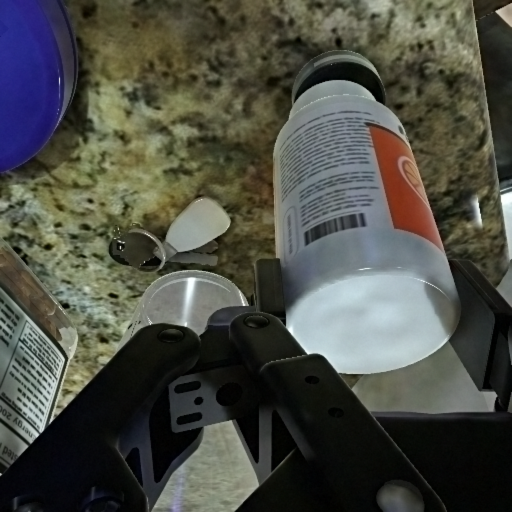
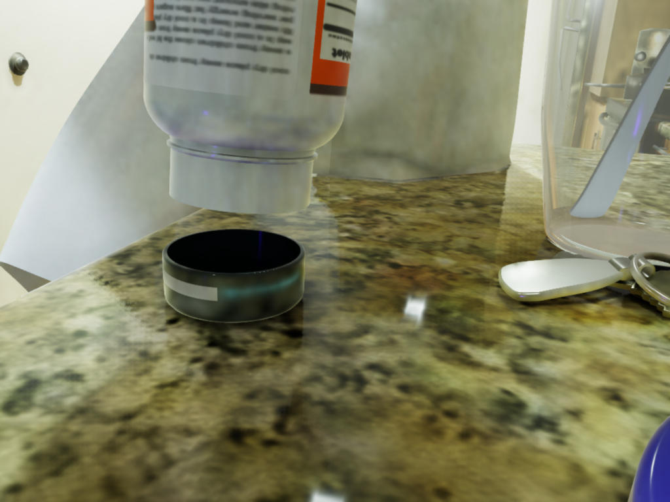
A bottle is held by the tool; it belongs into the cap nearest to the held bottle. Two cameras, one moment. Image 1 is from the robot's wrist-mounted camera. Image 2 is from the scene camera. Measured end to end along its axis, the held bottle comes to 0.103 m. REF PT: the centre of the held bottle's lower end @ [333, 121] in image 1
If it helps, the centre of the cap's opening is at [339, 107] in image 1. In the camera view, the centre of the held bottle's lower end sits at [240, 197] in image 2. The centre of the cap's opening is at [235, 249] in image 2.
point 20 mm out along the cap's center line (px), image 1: [345, 130]
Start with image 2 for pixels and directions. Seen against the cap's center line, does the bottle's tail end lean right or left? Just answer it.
right
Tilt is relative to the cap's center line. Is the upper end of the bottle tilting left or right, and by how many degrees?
Right, 4 degrees
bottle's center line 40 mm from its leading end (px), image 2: [250, 39]
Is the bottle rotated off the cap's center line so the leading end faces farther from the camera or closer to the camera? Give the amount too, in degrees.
closer, 2°
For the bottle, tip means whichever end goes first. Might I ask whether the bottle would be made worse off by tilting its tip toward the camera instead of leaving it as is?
Yes
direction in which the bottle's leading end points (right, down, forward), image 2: [-0.11, 0.95, 0.28]
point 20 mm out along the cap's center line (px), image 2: [234, 179]
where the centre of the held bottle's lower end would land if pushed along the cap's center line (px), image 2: [241, 254]
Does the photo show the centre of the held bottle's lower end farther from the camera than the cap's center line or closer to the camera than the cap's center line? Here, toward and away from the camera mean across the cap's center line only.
closer
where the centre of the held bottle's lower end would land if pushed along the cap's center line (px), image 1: [329, 103]
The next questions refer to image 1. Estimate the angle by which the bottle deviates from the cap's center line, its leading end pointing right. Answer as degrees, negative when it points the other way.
2
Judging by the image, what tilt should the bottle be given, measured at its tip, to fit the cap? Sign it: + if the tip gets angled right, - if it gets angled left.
-2°
